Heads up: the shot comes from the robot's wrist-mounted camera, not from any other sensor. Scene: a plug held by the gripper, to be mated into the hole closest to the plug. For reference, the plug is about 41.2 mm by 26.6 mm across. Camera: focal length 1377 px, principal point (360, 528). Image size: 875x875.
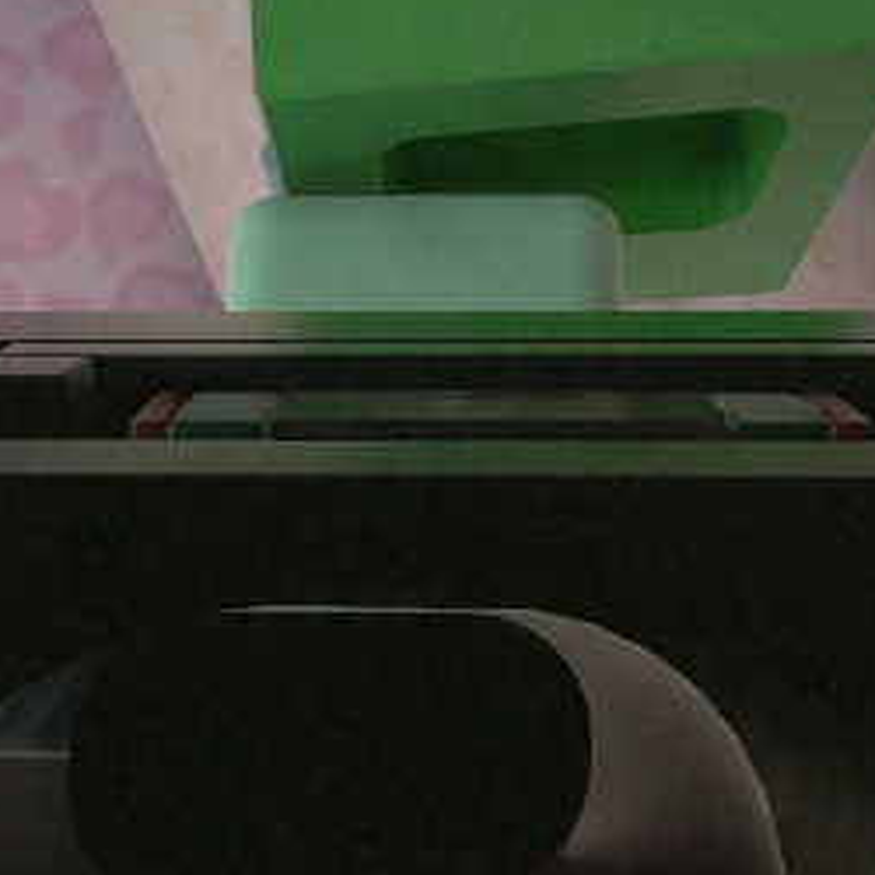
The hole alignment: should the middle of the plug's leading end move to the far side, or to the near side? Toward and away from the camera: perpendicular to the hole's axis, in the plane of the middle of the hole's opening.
near side

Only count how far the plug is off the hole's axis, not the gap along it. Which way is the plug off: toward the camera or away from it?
Away from the camera, 3.6 mm.

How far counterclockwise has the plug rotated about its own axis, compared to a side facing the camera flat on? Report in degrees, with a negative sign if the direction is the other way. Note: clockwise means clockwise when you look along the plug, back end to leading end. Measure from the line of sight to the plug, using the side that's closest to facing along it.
1

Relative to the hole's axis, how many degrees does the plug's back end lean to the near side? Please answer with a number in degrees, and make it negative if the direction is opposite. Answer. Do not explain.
7

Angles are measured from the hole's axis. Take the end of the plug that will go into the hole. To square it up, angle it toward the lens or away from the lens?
Toward the lens
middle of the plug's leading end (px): (425, 250)
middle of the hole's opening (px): (573, 186)
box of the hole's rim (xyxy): [371, 103, 800, 255]
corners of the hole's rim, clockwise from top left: (371, 141), (800, 103), (743, 225), (386, 255)
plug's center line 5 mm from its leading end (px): (424, 289)
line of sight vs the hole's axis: 64°
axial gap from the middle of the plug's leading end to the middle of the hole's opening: 3.8 mm
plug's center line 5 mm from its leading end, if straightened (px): (428, 291)
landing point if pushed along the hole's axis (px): (422, 218)
